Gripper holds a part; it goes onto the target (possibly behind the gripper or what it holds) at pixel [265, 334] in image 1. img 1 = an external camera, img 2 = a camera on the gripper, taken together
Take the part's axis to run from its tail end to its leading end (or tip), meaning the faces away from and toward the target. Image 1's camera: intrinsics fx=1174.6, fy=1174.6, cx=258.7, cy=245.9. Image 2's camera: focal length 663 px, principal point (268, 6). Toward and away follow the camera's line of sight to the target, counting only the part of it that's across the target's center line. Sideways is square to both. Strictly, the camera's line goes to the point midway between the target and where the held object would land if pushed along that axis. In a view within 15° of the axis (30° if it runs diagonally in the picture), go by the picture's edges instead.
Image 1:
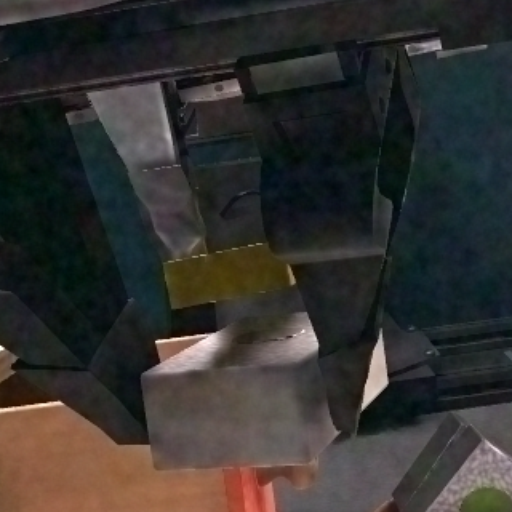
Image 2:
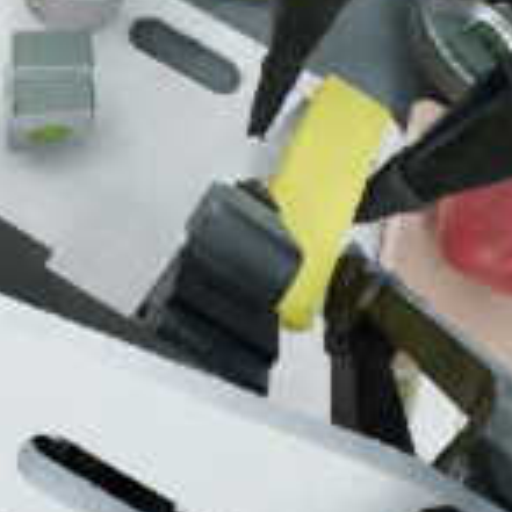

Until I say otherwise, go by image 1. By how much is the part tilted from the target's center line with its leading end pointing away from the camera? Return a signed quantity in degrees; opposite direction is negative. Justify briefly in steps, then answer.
If it were straight, the part would be seen about 84° from end-on
It's seen about 88° from end-on
Its tail end leans 88 - 84 = 4° away from the camera, so its leading end points towards the camera
Answer: -4
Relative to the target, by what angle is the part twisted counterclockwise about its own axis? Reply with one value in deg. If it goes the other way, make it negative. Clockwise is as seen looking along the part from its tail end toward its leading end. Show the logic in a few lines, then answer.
Across its leading end, its midline runs from (200, 299) to (305, 279)
Matched to the target, that would run from (204, 298) to (303, 280)
So it's rolled about 13° counterclockwise
Answer: 13
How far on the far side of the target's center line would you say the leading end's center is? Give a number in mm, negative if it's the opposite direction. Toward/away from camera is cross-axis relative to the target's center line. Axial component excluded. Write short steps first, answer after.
Image 1: leading end at (253, 289), target at (265, 334)
Image 2: leading end at (307, 196), target at (292, 196)
Let g be the gap along the axis, d the offset away from image 1's camera, and s the offset to the right in image 1
s ≈ -1.3 mm
In image 1 it looks 10.7 mm out along the axis: 0.99 g + 0.15 d = 10.7
In image 2 it looks 3.5 mm out along the axis: 0.52 g - 0.73 d - 0.43 s = 3.5
Solving: g = 10.3 mm, d = 3.3 mm
Answer: 3.3
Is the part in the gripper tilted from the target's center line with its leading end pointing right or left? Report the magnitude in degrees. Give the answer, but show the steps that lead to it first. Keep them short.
Leading end at (253, 289)
10 mm back along its center line: (244, 247)
If it were straight, that would be at (246, 247)
The difference has a component of 2.2 px left
At about 4.3 px/mm, that's 2.2 / 4.3 = 0.5 mm
Its tail end leans asin(0.5 / 10) = 3° that way, so its leading end points right
Answer: Right, 3 degrees
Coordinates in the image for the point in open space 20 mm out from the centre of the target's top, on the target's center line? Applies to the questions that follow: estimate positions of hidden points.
(252, 249)
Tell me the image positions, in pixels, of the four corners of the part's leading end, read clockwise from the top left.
(171, 311), (224, 290), (316, 272), (291, 288)
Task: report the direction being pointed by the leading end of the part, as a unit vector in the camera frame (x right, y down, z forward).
[0.19, 0.98, 0.00]
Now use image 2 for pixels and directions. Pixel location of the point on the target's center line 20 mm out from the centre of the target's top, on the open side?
(319, 173)
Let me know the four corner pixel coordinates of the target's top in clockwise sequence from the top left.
(305, 92), (384, 163), (275, 328), (180, 236)
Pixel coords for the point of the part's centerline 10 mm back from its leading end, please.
(322, 188)
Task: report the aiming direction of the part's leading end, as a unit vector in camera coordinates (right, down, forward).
[-0.40, 0.47, 0.78]
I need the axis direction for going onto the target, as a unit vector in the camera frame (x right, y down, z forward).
[-0.38, 0.55, 0.74]
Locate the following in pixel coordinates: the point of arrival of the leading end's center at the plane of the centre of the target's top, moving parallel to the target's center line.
(293, 207)
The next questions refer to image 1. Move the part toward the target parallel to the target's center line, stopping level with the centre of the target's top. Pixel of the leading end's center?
(259, 333)
